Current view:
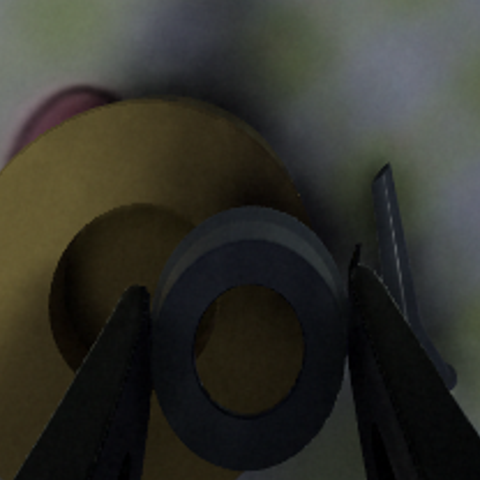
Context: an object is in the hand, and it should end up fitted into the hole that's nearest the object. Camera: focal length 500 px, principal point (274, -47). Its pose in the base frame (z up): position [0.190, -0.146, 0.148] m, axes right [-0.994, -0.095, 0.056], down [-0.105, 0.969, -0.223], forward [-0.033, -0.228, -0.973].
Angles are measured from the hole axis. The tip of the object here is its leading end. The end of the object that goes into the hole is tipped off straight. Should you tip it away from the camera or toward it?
toward
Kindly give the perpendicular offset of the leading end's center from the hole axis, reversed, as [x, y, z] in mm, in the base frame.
[24.5, 6.8, 0.0]
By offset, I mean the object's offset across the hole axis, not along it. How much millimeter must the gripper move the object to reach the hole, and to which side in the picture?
23.3 mm to the left
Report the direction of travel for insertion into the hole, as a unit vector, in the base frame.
[0.00, 0.00, -1.00]
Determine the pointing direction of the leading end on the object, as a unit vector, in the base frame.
[-0.03, 0.10, -0.99]
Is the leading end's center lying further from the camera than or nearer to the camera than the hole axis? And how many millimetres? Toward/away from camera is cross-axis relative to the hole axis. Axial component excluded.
10.2 mm nearer
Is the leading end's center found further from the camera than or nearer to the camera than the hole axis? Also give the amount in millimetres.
10.2 mm nearer
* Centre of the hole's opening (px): (135, 295)
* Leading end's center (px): (249, 313)
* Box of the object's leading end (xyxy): [151, 206, 346, 436]
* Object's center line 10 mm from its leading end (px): (249, 335)
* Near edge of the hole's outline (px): (159, 205)
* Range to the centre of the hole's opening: 13.7 cm
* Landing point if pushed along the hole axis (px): (249, 270)
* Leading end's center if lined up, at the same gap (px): (111, 345)
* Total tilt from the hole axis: 6°
